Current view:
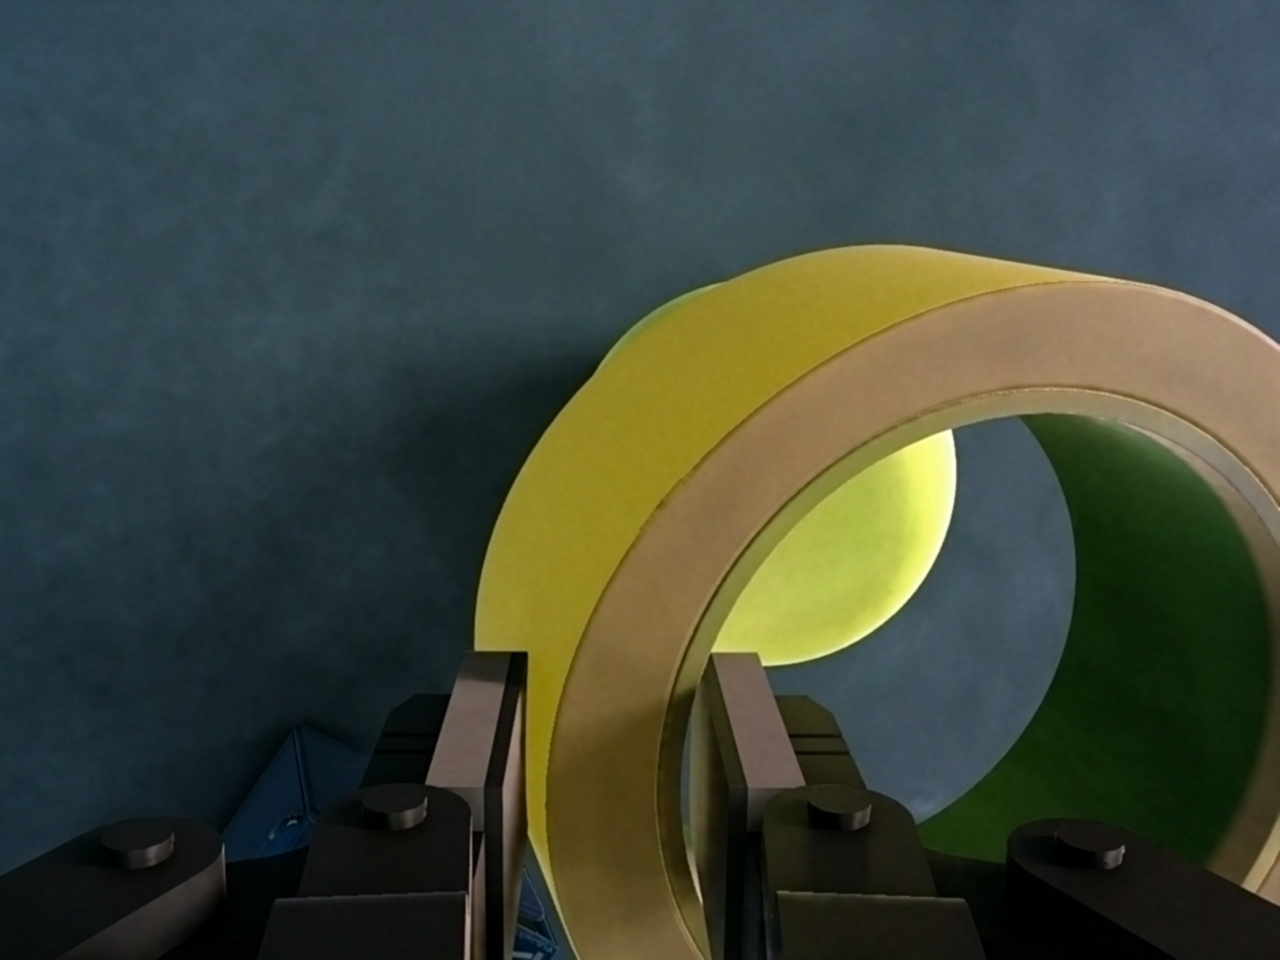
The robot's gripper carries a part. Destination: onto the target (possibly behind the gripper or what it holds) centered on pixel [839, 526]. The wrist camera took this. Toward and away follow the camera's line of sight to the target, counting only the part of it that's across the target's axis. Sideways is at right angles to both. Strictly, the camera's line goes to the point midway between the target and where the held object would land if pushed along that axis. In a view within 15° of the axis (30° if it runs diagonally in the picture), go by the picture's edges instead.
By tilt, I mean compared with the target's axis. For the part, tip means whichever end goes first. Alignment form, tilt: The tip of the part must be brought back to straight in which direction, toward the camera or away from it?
The tip must be brought back 2.8° toward the camera.
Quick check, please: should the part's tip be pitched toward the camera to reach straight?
Yes
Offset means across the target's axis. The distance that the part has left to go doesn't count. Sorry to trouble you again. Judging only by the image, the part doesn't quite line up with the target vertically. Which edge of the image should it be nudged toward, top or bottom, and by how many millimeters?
Top, 10 mm
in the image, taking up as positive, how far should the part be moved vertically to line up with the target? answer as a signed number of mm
+10 mm
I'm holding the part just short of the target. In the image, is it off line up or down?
down
